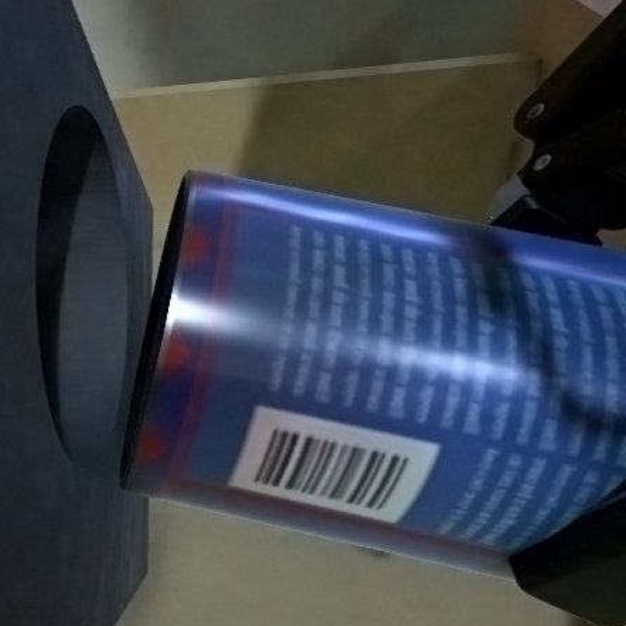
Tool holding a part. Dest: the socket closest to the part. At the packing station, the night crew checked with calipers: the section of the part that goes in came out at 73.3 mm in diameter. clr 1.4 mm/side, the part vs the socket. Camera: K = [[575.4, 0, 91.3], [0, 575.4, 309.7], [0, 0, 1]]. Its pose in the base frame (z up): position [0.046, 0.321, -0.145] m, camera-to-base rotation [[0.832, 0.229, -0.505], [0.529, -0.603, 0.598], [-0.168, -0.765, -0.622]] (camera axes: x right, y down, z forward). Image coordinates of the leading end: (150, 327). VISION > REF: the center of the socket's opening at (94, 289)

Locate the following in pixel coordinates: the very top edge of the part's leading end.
(183, 172)
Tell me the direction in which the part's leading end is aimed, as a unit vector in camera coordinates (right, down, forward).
[-0.98, -0.21, 0.07]
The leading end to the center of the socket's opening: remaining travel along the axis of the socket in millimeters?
11 mm
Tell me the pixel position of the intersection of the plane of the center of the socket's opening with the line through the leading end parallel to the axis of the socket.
(106, 328)
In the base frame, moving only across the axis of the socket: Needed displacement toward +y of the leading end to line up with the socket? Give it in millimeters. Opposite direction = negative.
-2
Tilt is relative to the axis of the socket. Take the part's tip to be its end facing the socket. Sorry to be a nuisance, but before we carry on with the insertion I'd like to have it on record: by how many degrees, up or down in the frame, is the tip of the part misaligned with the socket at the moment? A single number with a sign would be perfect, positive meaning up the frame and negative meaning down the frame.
+12.6°
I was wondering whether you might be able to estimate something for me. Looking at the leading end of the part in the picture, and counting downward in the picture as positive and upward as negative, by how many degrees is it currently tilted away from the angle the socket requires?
-12.6°
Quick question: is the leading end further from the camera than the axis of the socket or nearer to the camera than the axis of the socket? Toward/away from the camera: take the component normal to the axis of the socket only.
Further
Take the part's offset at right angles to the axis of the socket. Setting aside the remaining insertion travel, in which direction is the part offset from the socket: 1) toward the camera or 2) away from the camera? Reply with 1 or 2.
2
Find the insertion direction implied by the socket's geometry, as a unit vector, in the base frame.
[-0.93, -0.37, 0.00]
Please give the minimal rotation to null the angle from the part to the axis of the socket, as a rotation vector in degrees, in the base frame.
[6, -15, 0]
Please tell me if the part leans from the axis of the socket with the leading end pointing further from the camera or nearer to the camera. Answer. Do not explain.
Nearer
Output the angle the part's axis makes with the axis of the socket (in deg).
16.3°
